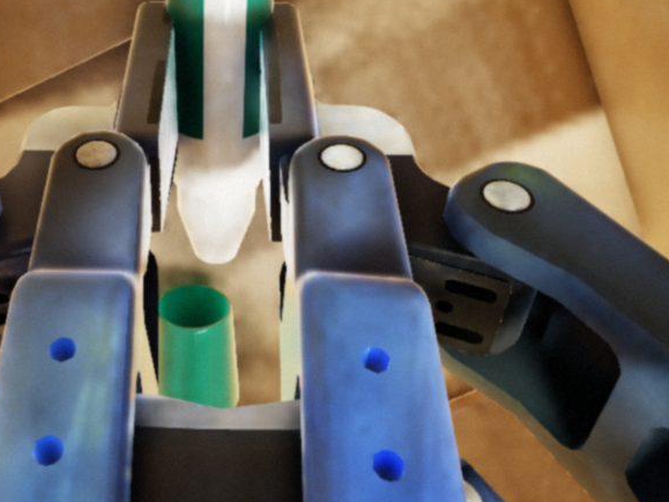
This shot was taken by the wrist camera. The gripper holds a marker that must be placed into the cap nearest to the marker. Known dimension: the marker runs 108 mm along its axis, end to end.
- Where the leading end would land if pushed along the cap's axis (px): (216, 329)
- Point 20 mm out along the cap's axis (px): (191, 221)
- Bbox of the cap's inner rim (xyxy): [158, 285, 228, 328]
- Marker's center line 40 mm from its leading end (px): (218, 56)
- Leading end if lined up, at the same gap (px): (191, 230)
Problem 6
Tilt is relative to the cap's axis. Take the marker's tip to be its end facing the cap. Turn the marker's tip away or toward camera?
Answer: toward
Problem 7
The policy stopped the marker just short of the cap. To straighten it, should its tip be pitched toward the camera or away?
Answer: Its tip should be pitched toward the camera.
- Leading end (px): (215, 251)
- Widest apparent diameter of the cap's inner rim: 70 px
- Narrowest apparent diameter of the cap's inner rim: 42 px
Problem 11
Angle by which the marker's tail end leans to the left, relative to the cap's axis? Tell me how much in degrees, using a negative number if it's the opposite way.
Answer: -1.1
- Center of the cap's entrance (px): (193, 305)
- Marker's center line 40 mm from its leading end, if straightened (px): (213, 51)
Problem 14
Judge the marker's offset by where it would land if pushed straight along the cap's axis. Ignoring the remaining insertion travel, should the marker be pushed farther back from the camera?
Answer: Yes.
